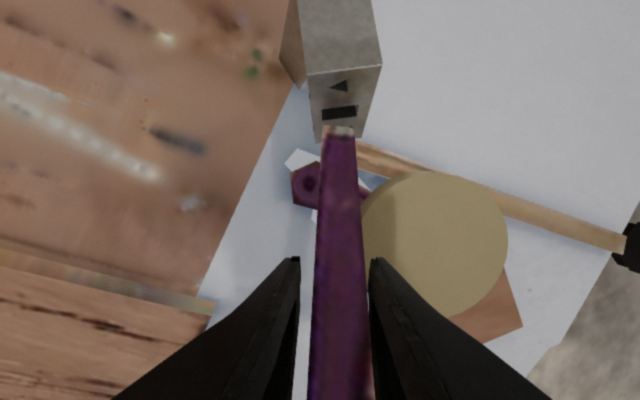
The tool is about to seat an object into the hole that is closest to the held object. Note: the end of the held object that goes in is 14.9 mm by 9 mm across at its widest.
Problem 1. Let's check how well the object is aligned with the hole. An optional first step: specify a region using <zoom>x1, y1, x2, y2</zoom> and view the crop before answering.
<zoom>250, 90, 450, 290</zoom>
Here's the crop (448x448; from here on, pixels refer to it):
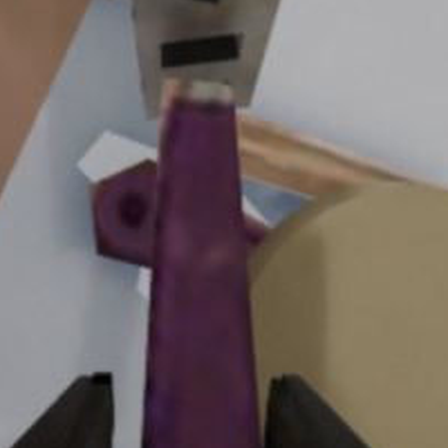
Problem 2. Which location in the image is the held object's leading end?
(195,94)
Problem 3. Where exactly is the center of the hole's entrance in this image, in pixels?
(201,51)
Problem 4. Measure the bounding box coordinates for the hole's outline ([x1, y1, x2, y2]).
[160, 32, 244, 68]
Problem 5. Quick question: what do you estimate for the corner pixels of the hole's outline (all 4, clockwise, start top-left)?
(160,43), (244,32), (238,58), (161,68)
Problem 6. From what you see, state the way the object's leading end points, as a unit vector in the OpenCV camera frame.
[0.02, -0.92, 0.39]
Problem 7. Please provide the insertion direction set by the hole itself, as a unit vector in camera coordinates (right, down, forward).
[-0.12, -0.97, 0.19]
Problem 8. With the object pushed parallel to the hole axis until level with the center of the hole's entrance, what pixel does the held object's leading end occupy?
(191,65)
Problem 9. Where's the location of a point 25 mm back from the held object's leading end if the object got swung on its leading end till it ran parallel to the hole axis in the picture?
(212,213)
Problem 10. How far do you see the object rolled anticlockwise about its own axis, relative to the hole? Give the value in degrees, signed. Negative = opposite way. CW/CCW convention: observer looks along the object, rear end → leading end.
-5.1
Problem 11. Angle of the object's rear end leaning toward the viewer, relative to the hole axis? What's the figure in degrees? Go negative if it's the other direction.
13.2
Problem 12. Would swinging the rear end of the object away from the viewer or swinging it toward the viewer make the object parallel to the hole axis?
away
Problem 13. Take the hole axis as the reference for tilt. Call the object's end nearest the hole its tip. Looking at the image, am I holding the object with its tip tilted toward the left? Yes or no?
No
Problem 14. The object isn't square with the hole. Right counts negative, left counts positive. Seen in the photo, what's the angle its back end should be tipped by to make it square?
-6.3°
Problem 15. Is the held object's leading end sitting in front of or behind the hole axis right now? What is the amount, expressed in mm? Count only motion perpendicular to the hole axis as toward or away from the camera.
5 mm behind
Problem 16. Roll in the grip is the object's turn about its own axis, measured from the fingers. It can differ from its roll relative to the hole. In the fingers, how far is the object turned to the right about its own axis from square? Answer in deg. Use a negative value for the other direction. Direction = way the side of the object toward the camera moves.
5.2
